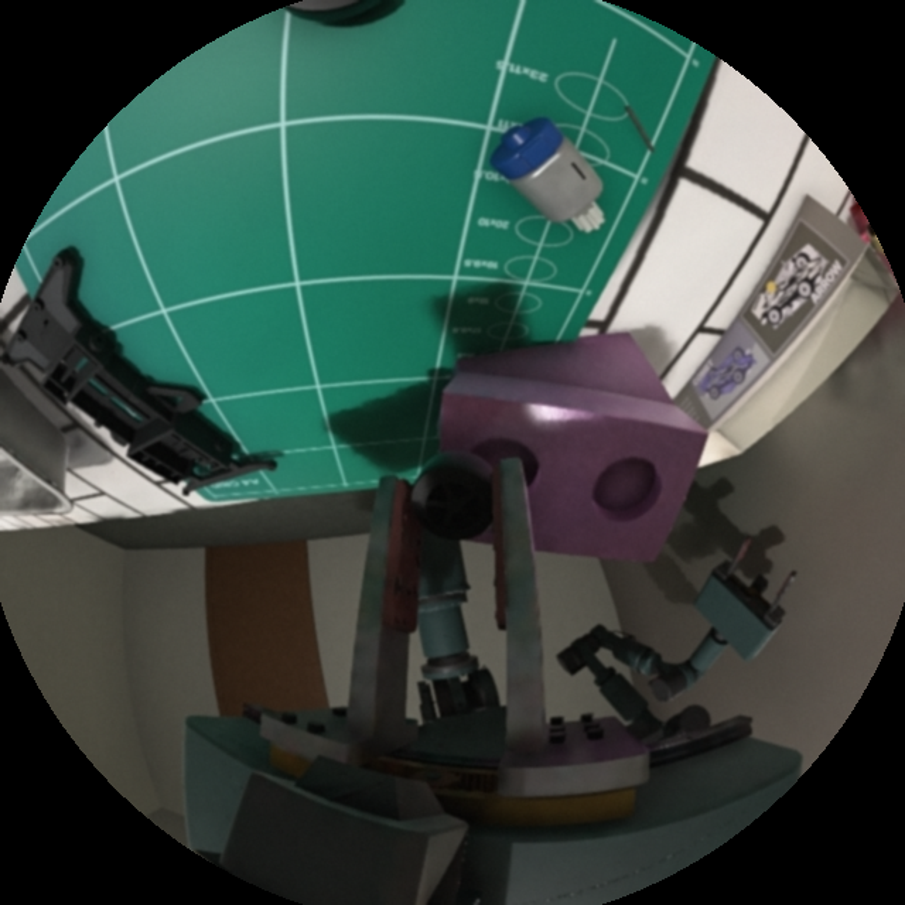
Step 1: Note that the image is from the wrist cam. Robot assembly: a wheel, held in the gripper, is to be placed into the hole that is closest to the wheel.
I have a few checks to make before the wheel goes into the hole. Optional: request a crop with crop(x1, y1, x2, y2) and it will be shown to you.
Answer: crop(350, 300, 630, 580)
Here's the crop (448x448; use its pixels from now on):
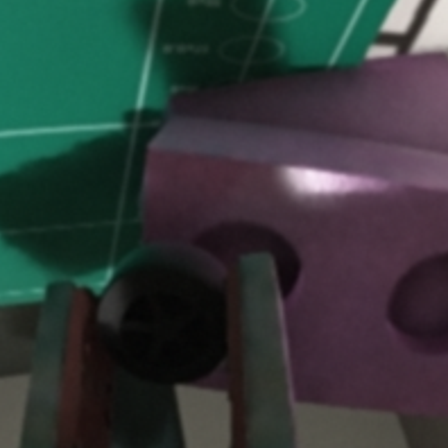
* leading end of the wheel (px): [173, 300]
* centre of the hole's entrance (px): [239, 278]
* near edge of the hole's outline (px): [254, 222]
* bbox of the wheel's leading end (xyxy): [110, 238, 239, 354]
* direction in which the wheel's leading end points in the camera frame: [0.18, -0.37, 0.91]
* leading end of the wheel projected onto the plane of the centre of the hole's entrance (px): [186, 263]
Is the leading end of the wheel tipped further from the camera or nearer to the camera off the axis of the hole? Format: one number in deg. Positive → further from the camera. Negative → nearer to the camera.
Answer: 4
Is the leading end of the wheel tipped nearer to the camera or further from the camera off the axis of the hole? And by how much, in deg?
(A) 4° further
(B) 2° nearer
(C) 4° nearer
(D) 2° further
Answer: A
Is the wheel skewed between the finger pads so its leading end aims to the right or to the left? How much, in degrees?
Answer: 0°
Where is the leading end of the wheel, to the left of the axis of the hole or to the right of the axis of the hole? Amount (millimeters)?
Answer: left, 11.7 mm
